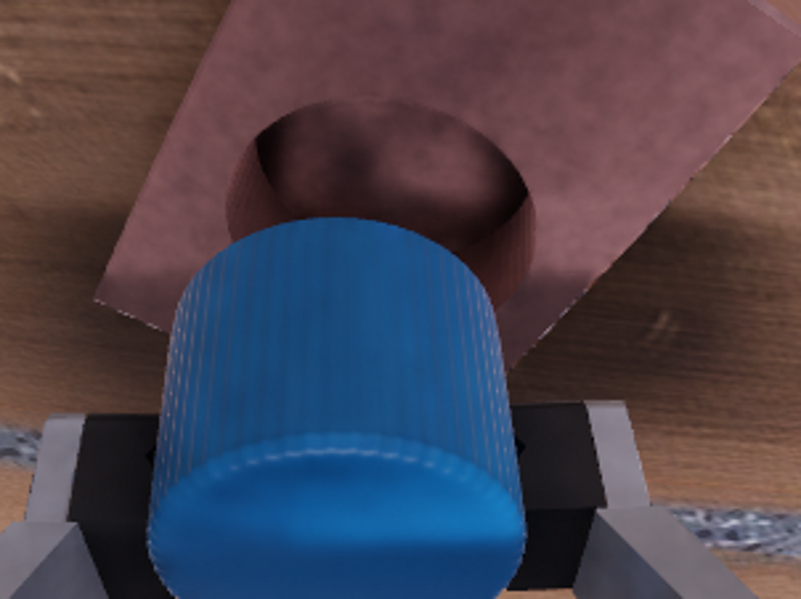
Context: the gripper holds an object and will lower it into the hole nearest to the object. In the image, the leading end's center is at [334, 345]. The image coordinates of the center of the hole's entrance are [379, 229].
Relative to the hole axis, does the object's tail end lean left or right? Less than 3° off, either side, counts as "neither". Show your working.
Leading end at [334, 345]
30 mm back along its center line: [336, 539]
If it were straight, that would be at [292, 541]
The difference has a component of 42.5 px right
At about 9.16 px/mm, that's 42.5 / 9.16 = 4.6 mm
Its tail end leans asin(4.6 / 30) = 9° that way, so its leading end points left
=> right
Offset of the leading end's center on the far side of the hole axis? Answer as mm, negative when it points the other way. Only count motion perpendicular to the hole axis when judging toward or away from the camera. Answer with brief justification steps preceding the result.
Leading end at [334, 345], hole at [379, 229]
Gap along the axis ≈ 26.3 mm
Pushed straight in, it lands at [363, 216]
Its miss has a component of 9.5 px toward the camera
Scale that way ≈ 5.18 px/mm
Offset = 9.5 / 5.18 = 1.8 mm
=> -1.8
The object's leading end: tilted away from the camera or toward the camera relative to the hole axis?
away
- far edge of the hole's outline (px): [356, 335]
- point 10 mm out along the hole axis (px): [370, 275]
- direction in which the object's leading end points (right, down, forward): [-0.05, -0.68, 0.73]
